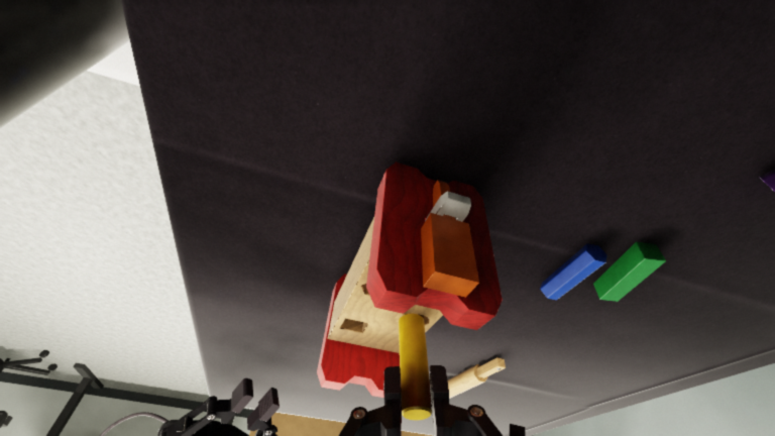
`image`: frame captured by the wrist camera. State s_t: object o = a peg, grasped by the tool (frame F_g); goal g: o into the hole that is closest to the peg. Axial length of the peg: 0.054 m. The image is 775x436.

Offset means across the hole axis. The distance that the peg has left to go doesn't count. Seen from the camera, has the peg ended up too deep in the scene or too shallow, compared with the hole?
Too shallow

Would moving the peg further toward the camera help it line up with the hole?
No

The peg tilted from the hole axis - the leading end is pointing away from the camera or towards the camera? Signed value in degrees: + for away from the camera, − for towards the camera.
7

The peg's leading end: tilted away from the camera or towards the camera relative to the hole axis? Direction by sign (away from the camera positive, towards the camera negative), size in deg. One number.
7
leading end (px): (411, 319)
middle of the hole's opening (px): (416, 320)
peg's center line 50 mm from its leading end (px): (416, 406)
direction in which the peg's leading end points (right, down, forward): [0.00, -0.64, 0.77]
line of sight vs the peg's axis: 57 degrees
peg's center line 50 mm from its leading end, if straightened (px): (409, 410)
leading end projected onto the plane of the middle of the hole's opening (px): (411, 317)
